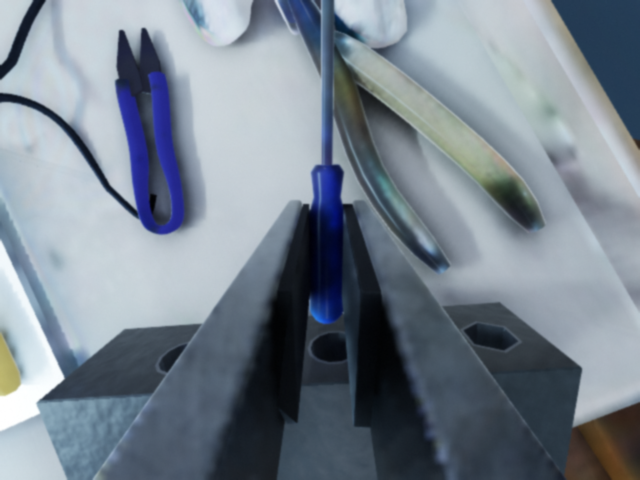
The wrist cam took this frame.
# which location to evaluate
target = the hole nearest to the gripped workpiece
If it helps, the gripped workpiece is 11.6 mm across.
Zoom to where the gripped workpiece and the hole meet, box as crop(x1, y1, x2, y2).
crop(190, 190, 430, 430)
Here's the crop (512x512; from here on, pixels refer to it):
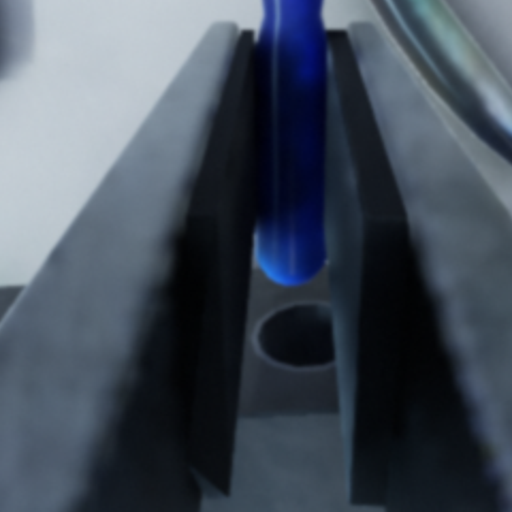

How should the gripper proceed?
Swing the gripped workpiece's rear end 5 degrees left and 5 degrees away from the camera, pivoting on its leading end. Then push it straight in.
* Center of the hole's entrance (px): (308, 332)
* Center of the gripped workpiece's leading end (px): (291, 270)
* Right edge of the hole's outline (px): (359, 328)
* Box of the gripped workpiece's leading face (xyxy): [261, 253, 322, 288]
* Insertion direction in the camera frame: [0.09, 0.96, 0.25]
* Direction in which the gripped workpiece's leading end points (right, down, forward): [0.00, 0.94, 0.33]
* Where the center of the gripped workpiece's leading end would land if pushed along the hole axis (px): (297, 335)
